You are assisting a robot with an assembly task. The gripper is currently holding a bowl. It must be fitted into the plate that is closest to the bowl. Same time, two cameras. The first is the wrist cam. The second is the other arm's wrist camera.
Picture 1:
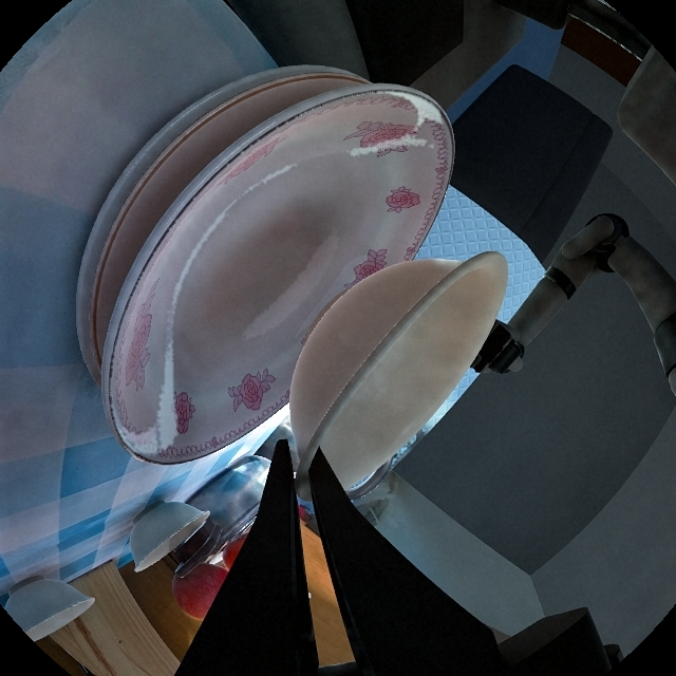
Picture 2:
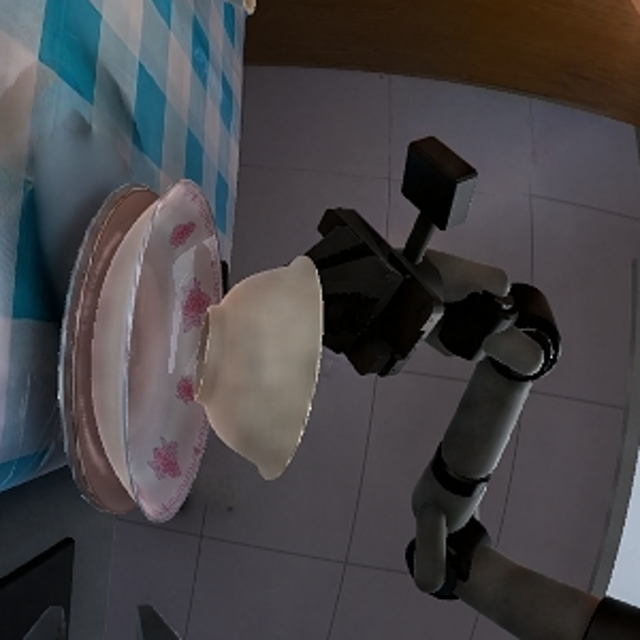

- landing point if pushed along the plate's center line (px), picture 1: (329, 316)
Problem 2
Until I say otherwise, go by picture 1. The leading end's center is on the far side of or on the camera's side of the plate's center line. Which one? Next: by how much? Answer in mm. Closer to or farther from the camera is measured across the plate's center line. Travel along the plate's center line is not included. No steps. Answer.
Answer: far side, 9.6 mm
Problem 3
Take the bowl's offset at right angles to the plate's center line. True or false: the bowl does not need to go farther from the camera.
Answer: True
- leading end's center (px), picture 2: (202, 353)
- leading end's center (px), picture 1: (347, 331)
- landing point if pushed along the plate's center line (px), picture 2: (181, 351)
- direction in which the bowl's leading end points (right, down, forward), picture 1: [-0.65, -0.56, 0.52]
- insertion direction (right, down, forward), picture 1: [-0.73, -0.64, 0.21]
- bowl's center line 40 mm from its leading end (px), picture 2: (278, 366)
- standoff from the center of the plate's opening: 10.5 mm
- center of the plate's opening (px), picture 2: (186, 350)
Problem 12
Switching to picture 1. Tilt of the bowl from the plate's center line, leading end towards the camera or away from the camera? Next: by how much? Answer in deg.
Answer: away, 19 deg
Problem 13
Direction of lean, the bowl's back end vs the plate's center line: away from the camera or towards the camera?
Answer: towards
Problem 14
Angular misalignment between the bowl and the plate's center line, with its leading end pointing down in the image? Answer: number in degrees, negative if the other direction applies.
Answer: 1
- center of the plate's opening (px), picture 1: (321, 315)
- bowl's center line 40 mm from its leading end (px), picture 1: (417, 389)
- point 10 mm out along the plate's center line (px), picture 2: (205, 352)
